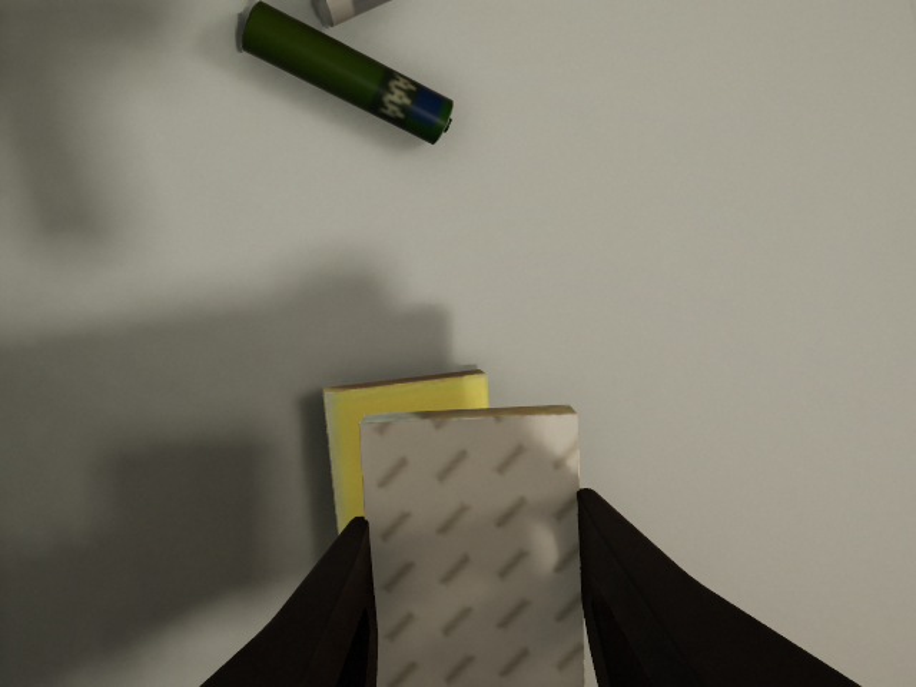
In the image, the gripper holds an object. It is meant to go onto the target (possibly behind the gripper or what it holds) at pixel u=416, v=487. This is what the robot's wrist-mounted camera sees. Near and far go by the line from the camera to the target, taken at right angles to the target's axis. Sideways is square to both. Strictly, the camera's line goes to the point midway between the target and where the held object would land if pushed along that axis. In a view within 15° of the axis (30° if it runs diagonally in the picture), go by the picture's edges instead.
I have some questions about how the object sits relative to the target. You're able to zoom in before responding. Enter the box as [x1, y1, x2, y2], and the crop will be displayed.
[170, 157, 700, 687]
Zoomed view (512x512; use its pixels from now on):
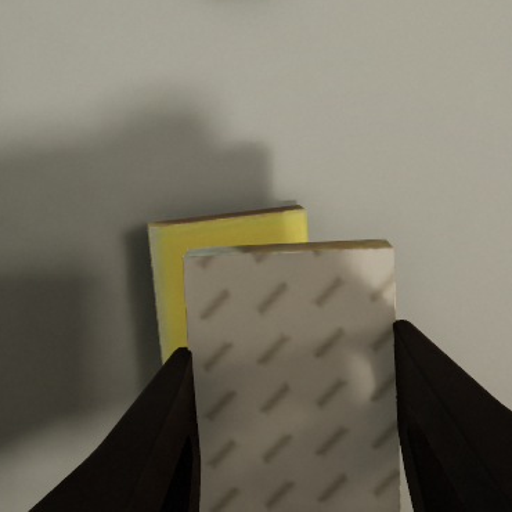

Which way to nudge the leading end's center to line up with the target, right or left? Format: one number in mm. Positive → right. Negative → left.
-4.6

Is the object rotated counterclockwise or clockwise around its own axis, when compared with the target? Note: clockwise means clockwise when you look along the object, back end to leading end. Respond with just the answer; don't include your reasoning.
clockwise

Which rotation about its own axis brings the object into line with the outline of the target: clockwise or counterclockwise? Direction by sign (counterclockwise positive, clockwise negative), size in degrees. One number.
2

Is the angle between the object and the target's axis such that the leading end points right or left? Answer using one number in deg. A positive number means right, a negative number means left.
11

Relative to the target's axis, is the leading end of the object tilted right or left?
right

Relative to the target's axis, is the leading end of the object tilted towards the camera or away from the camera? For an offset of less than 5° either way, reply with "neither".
away

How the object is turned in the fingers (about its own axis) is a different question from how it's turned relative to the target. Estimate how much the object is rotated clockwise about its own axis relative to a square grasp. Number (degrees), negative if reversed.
1
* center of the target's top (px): (237, 319)
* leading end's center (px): (293, 374)
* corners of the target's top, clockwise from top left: (147, 230), (306, 211), (318, 398), (168, 427)
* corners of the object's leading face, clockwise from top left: (188, 247), (386, 238), (393, 497), (204, 505)
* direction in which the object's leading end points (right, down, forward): [0.00, -0.10, 0.99]

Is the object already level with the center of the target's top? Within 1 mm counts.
no
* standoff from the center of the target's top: 37.5 mm
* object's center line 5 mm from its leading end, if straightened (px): (300, 387)
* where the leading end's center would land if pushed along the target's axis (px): (252, 306)
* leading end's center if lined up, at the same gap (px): (274, 392)
